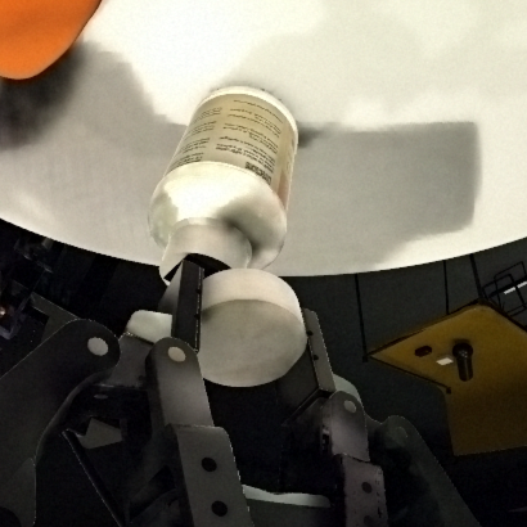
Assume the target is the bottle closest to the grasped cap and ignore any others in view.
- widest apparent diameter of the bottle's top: 85 px
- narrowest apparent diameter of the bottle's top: 46 px
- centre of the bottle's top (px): [200, 279]
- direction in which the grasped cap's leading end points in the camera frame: [-0.09, -0.40, 0.91]
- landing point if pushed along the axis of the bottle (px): [247, 285]

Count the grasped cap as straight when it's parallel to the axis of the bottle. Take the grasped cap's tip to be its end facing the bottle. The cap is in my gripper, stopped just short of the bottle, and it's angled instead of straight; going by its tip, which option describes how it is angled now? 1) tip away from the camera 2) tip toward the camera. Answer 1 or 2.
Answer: 1

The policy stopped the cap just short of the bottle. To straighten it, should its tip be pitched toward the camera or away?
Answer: Its tip should be pitched toward the camera.
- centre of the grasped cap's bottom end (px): [241, 315]

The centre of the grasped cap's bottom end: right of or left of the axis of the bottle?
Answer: right

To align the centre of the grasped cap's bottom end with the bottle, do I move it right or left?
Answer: left

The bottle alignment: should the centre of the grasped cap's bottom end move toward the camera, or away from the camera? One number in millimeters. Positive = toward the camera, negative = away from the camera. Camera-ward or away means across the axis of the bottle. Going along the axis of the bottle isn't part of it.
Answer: -3.7

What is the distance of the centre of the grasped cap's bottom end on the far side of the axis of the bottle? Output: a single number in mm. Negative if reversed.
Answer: -3.7

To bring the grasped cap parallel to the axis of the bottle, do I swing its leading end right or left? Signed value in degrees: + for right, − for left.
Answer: 8

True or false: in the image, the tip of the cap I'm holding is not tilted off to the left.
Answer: False
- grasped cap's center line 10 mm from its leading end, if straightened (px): [236, 341]
